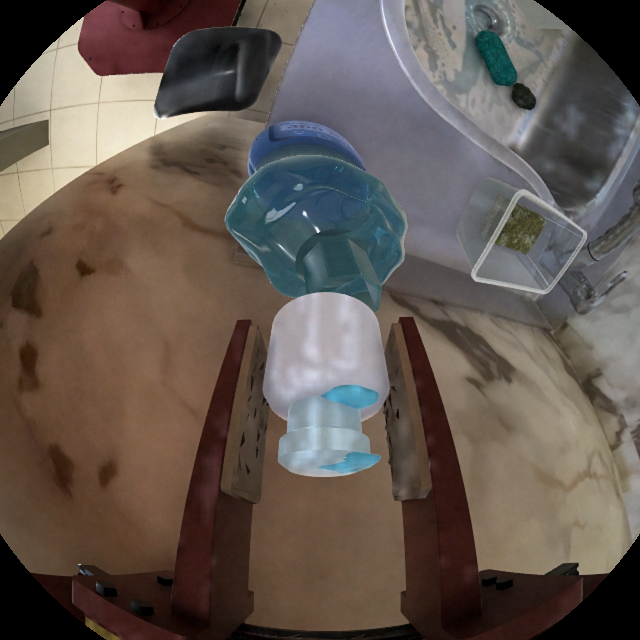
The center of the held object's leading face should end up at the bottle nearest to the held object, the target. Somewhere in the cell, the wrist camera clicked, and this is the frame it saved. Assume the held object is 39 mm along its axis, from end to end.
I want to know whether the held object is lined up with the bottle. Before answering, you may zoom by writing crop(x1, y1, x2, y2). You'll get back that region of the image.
crop(170, 250, 470, 550)
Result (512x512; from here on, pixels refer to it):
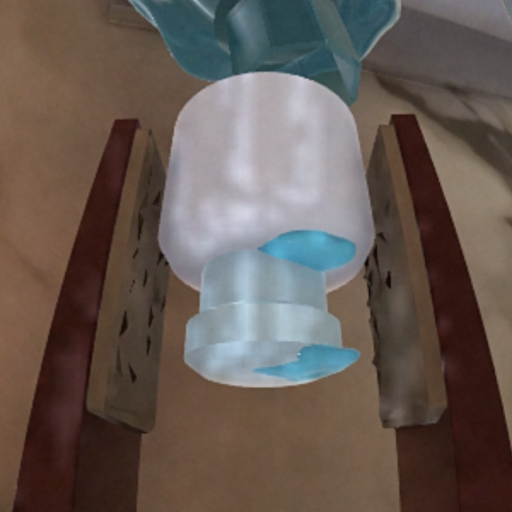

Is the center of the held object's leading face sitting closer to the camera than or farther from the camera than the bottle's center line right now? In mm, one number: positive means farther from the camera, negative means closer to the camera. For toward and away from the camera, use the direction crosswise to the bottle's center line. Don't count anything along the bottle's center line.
-2

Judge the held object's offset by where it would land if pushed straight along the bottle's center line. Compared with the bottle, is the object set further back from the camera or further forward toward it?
Further forward

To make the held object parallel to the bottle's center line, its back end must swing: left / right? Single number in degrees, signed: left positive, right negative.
-7

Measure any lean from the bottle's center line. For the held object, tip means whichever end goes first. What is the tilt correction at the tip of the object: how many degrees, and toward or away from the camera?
6° toward the camera

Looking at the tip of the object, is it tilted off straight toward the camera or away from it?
Away
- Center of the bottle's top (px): x=299, y=91
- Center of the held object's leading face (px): x=265, y=144
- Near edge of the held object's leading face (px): x=246, y=73
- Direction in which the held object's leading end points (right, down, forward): [0.00, -0.70, 0.72]
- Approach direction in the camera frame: [-0.13, -0.75, 0.65]
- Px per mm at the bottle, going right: 5.3
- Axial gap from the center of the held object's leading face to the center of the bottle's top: 12 mm
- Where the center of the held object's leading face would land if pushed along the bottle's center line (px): x=256, y=93
